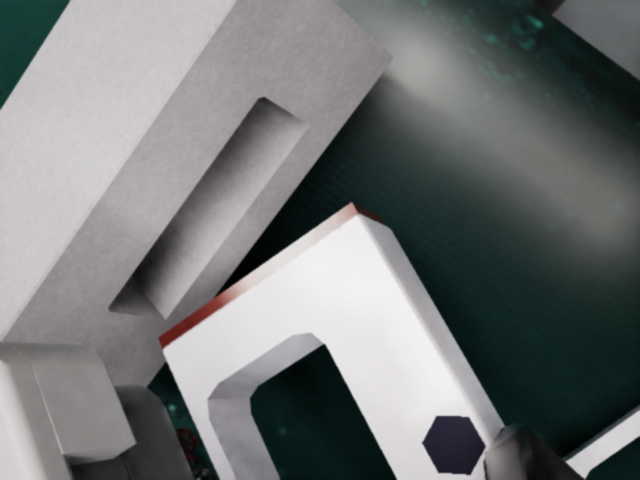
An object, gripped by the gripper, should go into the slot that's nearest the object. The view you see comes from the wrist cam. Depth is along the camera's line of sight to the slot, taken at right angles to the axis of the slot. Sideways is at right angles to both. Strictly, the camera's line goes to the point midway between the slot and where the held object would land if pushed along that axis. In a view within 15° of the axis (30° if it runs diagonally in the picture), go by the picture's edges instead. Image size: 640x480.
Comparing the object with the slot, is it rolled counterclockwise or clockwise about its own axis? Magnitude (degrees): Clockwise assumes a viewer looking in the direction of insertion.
clockwise, 2.7 deg
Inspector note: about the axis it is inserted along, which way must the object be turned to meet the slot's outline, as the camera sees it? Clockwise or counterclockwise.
counterclockwise
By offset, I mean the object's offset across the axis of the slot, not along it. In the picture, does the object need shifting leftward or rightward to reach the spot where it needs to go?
It needs shifting leftward.
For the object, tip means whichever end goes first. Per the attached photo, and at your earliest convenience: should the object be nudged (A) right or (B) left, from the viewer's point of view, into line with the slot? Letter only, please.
B
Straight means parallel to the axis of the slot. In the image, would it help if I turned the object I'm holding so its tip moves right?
No
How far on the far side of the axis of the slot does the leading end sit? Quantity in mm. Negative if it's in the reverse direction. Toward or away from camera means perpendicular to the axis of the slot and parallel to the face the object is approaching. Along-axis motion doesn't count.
15.4
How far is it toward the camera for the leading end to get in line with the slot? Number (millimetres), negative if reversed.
15.4
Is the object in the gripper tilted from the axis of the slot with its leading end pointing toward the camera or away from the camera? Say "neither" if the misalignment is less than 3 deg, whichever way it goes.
toward
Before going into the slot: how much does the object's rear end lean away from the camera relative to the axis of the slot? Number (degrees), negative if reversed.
11.2
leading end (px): [268, 277]
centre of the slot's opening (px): [209, 216]
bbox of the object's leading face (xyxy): [157, 201, 380, 340]
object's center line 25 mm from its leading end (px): [309, 359]
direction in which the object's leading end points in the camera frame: [-0.44, -0.82, 0.36]
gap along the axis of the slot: 16.5 mm
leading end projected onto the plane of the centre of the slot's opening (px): [234, 240]
